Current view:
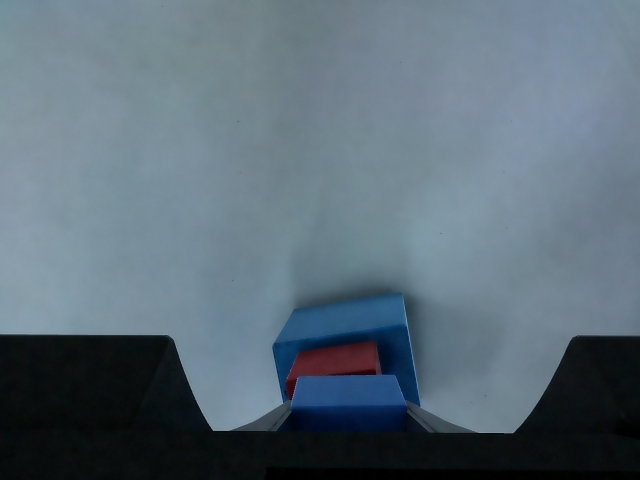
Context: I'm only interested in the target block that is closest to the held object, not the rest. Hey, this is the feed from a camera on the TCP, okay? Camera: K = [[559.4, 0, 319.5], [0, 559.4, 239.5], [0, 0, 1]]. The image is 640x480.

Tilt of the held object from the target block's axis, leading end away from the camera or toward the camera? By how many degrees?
Away, 6.8°

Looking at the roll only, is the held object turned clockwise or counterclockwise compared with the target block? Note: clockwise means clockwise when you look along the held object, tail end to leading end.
Clockwise

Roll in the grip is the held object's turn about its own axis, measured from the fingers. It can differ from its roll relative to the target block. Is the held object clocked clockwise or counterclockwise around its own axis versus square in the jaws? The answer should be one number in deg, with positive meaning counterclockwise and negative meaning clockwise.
+1.4

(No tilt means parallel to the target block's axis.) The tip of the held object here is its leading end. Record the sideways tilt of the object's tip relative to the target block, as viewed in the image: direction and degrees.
Left, 3.6°

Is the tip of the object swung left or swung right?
It's swung left.

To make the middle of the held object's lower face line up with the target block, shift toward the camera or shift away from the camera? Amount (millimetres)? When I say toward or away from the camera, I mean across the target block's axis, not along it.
Away, 2.8 mm

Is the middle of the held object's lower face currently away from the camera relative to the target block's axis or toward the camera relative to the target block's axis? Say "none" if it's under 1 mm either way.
Toward

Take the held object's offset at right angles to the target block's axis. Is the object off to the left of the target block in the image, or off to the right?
It's off to the right.

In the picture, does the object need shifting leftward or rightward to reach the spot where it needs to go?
It needs shifting leftward.

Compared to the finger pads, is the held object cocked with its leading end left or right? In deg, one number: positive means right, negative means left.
+0.3
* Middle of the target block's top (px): (338, 420)
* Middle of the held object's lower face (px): (347, 422)
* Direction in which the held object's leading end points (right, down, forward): [0.03, -0.03, 1.00]
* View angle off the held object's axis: 19.9°

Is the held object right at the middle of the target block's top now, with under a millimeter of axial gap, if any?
No
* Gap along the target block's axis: 6.0 mm
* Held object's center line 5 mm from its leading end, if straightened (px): (346, 430)
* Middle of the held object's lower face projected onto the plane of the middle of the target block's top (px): (348, 413)
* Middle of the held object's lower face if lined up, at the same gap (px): (336, 429)
